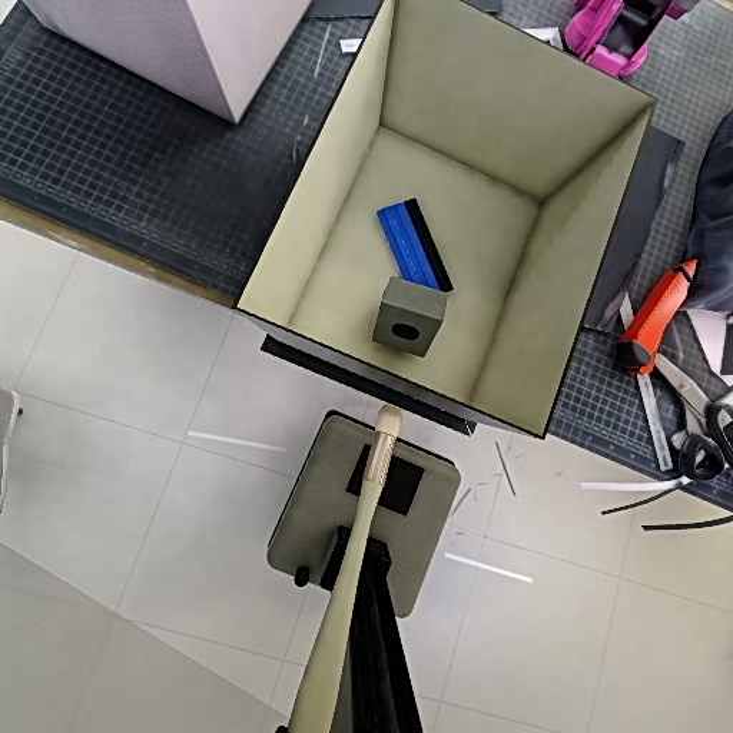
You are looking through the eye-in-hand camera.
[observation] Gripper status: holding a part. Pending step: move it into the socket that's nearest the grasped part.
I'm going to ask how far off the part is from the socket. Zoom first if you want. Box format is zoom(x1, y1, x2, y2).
zoom(250, 260, 500, 510)
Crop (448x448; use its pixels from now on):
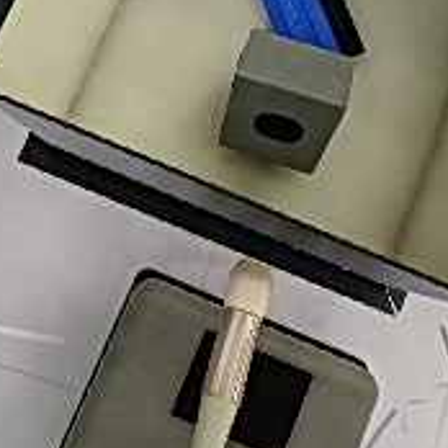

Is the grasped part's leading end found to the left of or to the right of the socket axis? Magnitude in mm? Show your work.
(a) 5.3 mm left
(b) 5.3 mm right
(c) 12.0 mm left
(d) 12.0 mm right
Leading end at (255, 265), socket at (278, 128)
Gap along the axis ≈ 67.2 mm
Pushed straight in, it lands at (288, 135)
Its miss has a component of 12.1 px right
Scale that way ≈ 2.29 px/mm
Offset = 12.1 / 2.29 = 5.3 mm
Answer: b
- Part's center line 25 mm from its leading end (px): (238, 328)
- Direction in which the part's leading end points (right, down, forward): [0.28, -0.74, 0.61]
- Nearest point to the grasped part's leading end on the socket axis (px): (242, 257)
